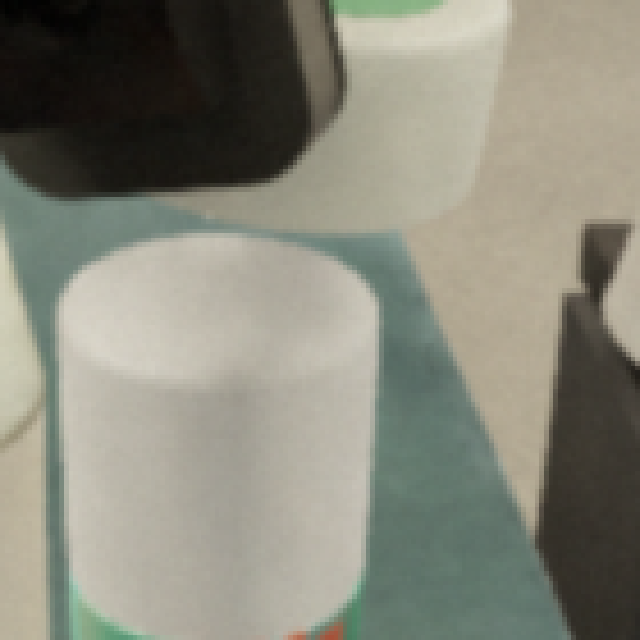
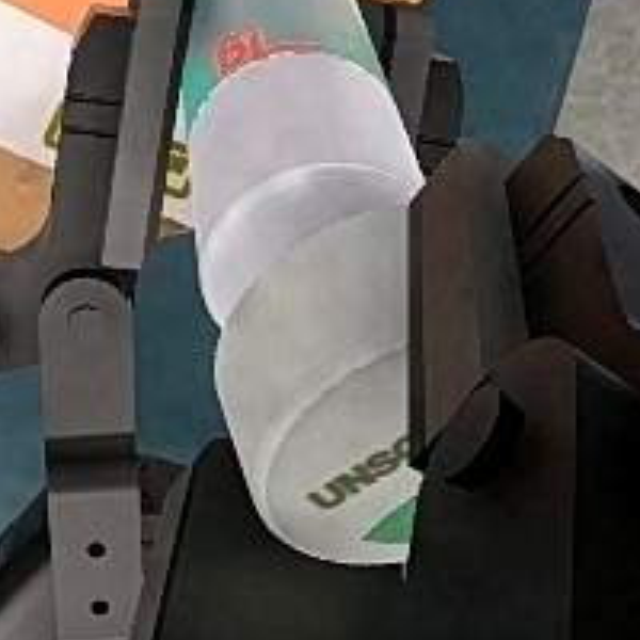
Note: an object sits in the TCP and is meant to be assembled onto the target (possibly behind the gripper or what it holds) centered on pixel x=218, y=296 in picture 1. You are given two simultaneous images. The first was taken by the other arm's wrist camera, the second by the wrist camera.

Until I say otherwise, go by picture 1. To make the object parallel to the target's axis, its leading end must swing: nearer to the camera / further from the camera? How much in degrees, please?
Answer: 4° nearer

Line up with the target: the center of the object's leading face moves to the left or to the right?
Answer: left

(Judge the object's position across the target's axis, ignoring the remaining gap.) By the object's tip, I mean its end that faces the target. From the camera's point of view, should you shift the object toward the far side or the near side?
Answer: The near side

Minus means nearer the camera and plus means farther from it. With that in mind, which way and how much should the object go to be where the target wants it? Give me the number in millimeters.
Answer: -3 mm

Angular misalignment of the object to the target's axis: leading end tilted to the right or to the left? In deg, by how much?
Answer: 9° left

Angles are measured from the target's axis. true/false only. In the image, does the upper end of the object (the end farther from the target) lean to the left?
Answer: false

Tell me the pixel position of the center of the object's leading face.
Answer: x=263, y=129

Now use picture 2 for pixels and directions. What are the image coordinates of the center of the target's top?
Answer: x=325, y=275

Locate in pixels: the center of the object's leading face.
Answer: x=387, y=340

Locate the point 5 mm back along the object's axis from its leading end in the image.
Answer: x=404, y=380

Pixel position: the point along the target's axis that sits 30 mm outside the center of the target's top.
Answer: x=376, y=500

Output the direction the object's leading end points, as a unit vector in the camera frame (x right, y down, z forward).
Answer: [-0.31, -0.68, 0.67]

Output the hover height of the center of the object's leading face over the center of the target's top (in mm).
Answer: 12

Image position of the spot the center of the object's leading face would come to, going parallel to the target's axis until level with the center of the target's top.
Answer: x=365, y=258

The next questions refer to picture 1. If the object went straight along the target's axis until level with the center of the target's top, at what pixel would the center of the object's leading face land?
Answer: x=261, y=280
